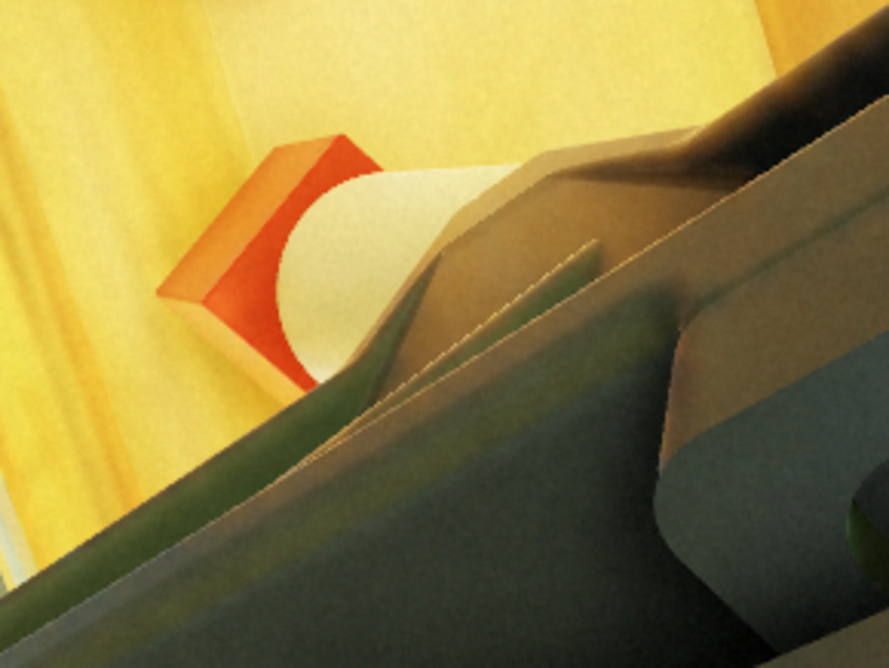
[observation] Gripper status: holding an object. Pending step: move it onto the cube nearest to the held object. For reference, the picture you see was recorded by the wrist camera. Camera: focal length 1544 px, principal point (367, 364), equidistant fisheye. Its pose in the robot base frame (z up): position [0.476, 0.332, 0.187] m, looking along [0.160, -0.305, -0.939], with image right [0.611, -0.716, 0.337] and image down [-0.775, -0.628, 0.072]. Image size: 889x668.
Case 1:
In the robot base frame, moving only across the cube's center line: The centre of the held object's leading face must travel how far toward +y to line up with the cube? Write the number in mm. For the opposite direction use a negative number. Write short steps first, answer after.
Move toward the bottom of the picture ≈ 0.5 mm, along [-0.81, -0.58, 0.00]
Move away from the viewer ≈ -3.0 mm, along [0.58, -0.81, 0.00]
y: 0.5 × -0.58 + -3.0 × -0.81 = 2.1 mm
Answer: 2.1

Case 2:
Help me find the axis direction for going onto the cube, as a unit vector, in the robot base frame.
[0.00, 0.00, -1.00]

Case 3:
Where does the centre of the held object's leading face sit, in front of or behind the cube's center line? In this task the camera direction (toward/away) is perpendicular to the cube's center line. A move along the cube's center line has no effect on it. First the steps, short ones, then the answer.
Leading end at (386, 289), cube at (357, 290)
Gap along the axis ≈ 2.2 mm
Pushed straight on, it lands at (380, 288)
Its miss has a component of 22.3 px away from the viewer
Scale that way ≈ 7.54 px/mm
Offset = 22.3 / 7.54 = 3.0 mm
Answer: Behind

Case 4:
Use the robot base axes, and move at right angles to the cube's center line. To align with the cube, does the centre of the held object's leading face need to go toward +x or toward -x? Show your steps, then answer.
Move toward the bottom of the picture ≈ 0.5 mm, along [-0.81, -0.58, 0.00]
Move away from the viewer ≈ -3.0 mm, along [0.58, -0.81, 0.00]
x: 0.5 × -0.81 + -3.0 × 0.58 = -2.1 mm
Answer: -x

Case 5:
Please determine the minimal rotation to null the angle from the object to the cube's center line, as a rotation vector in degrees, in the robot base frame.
[-1, 1, 0]

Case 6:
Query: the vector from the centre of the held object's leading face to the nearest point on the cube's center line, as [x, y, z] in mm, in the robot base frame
[-2.1, 2.1, 0.0]
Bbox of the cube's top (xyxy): [199, 128, 505, 450]
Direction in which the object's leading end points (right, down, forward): [-0.34, -0.09, 0.94]
